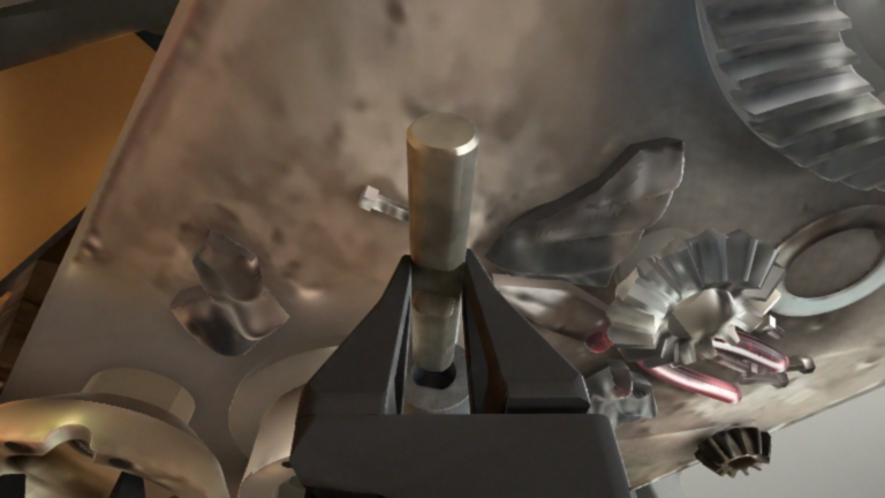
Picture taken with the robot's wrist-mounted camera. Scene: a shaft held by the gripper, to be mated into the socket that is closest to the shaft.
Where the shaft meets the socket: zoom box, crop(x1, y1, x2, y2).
crop(290, 240, 540, 490)
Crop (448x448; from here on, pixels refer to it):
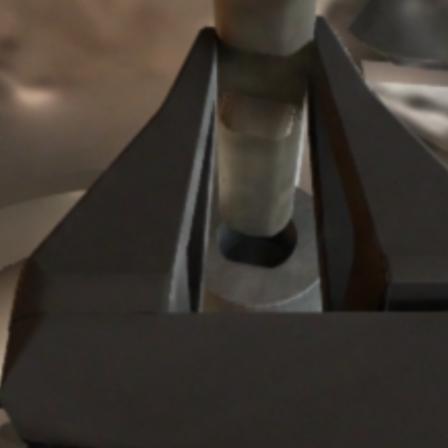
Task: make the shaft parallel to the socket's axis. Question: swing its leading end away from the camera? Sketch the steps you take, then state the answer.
If it were straight, the shaft would be seen about 39° from end-on
It's seen about 27° from end-on
Its tail end leans 39 - 27 = 12° toward the camera, so its leading end points away from the camera
Answer: no
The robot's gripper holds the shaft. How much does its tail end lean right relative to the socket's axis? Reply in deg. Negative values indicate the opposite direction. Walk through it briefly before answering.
Leading end at x=256, y=207
50 mm back along its center line: x=260, y=104
If it were straight, that would be at x=257, y=72
The difference has a component of 3.5 px right
At about 4.3 px/mm, that's 3.5 / 4.3 = 0.8 mm
Its tail end leans asin(0.8 / 50) = 1° that way, so its leading end points left
Answer: 1
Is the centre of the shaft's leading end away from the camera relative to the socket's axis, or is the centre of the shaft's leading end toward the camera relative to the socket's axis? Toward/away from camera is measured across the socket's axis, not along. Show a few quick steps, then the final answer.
Leading end at x=256, y=207, socket at x=257, y=235
Gap along the axis ≈ 10.3 mm
Pushed straight in, it lands at x=255, y=230
Its miss has a component of 5.3 px away from the camera
Scale that way ≈ 2.93 px/mm
Offset = 5.3 / 2.93 = 1.8 mm
Answer: away
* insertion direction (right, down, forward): [-0.02, 0.79, 0.61]
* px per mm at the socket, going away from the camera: 2.9
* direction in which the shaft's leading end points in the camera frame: [-0.04, 0.65, 0.76]
